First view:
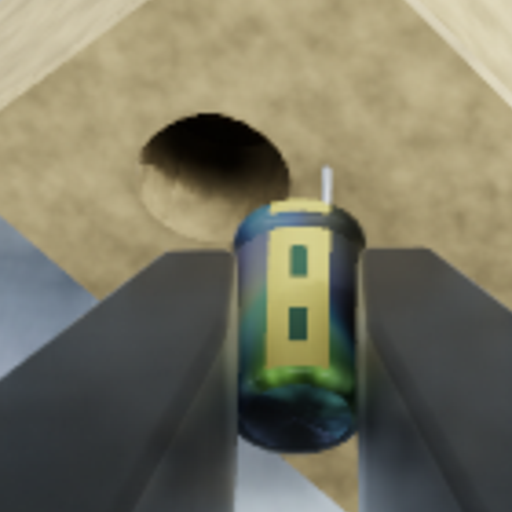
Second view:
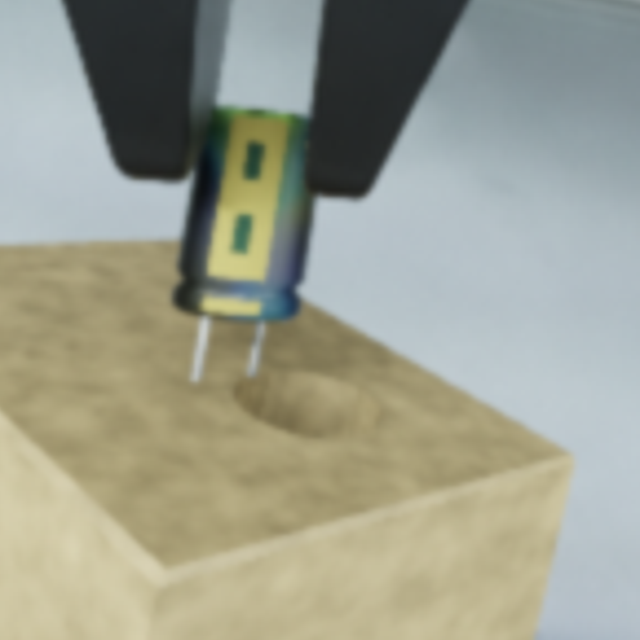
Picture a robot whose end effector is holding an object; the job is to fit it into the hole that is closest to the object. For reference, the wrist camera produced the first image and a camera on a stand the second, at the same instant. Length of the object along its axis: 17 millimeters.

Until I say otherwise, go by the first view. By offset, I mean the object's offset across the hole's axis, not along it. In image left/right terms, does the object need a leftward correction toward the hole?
Yes
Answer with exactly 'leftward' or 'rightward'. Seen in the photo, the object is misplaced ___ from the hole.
rightward
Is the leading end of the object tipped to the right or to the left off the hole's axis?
left
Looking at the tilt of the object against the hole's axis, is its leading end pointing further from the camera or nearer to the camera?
nearer
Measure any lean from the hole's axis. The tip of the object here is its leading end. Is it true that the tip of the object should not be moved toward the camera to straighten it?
Yes
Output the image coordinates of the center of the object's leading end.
(300, 187)
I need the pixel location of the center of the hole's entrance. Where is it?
(213, 178)
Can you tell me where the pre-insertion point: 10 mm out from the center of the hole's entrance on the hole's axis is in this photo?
(189, 280)
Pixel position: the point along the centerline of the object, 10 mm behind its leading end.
(298, 314)
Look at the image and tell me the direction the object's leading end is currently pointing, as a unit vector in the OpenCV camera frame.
[-0.06, -0.66, 0.75]
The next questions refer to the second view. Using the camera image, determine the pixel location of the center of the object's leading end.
(224, 379)
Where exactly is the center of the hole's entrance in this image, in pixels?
(309, 402)
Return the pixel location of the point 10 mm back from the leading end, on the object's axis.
(249, 222)
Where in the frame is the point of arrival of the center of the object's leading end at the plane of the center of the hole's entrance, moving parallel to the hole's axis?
(222, 387)
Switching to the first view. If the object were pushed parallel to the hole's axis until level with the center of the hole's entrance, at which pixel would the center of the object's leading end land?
(301, 183)
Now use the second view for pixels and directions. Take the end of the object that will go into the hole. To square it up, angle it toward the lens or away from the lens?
Away from the lens
